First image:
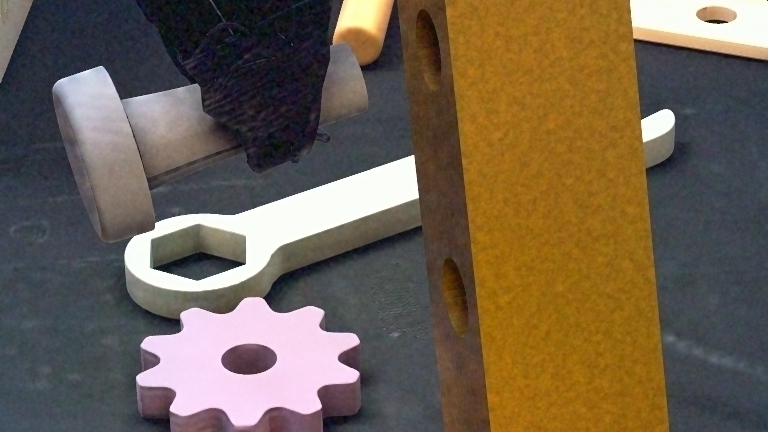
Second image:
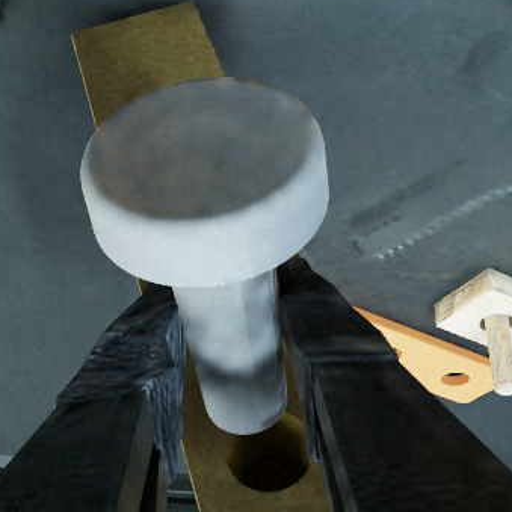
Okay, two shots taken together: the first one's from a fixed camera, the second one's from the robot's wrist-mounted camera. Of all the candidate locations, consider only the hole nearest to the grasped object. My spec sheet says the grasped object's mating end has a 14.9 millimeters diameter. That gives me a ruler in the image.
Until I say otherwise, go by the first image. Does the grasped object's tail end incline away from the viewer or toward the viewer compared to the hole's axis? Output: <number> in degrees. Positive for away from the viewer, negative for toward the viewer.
3
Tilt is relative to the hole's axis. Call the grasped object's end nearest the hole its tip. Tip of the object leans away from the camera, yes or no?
No
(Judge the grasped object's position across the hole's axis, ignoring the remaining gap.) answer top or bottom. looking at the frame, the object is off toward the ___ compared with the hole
bottom
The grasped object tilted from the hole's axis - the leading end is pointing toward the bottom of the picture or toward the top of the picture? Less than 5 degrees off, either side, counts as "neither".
up
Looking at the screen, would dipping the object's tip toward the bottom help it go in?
Yes
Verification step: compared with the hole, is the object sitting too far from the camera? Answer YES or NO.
NO
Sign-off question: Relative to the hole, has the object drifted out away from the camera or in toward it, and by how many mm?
In toward the camera, 1.5 mm
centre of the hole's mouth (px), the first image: (428, 49)
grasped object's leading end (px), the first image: (356, 76)
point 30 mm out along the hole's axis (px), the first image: (278, 73)
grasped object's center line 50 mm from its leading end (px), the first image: (106, 154)
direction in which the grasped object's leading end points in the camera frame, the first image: [0.93, -0.30, 0.19]
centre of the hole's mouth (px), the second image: (268, 449)
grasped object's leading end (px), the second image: (246, 400)
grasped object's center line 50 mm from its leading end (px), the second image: (205, 176)
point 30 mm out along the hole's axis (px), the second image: (254, 367)
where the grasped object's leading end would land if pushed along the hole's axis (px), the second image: (254, 440)
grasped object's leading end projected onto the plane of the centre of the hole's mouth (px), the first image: (432, 63)
